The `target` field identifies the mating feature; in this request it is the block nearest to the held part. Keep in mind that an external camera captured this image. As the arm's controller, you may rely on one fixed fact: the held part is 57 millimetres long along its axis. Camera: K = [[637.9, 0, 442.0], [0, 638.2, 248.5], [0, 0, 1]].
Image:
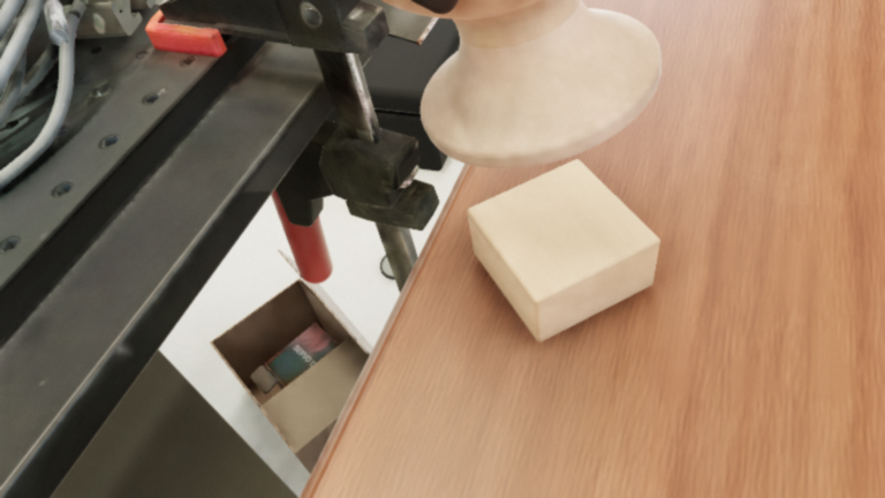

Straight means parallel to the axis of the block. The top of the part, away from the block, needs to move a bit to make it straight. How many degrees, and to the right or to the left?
11° to the right
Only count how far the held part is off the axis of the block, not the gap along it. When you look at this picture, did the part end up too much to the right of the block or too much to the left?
left
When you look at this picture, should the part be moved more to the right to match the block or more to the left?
right
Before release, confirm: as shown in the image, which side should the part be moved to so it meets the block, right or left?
Right
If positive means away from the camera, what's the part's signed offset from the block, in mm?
+4 mm
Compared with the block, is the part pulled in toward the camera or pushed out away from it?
Pushed out
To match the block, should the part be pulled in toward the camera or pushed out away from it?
Pulled in
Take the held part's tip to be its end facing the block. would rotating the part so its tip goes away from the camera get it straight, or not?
yes
